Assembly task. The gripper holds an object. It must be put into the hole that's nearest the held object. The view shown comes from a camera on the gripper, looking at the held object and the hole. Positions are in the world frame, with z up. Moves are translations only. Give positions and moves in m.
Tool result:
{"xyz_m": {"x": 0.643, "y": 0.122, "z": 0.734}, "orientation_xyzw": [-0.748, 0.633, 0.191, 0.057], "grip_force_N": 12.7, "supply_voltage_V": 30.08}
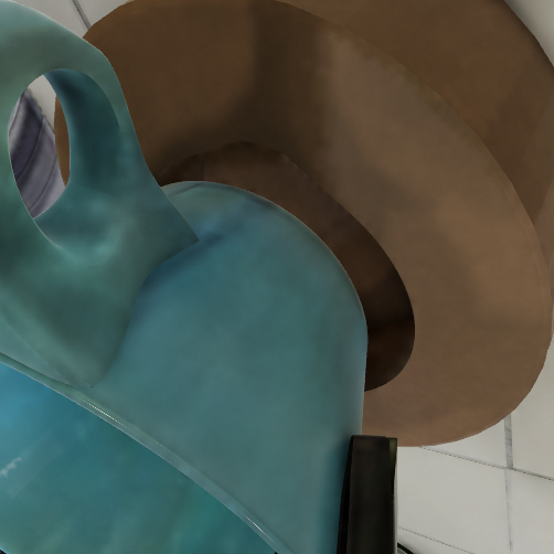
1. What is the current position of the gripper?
{"x": 0.643, "y": 0.122, "z": 0.734}
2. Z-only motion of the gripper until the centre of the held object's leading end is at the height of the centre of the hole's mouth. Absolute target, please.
{"x": 0.643, "y": 0.122, "z": 0.722}
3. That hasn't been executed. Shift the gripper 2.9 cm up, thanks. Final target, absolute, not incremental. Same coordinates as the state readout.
{"x": 0.643, "y": 0.122, "z": 0.763}
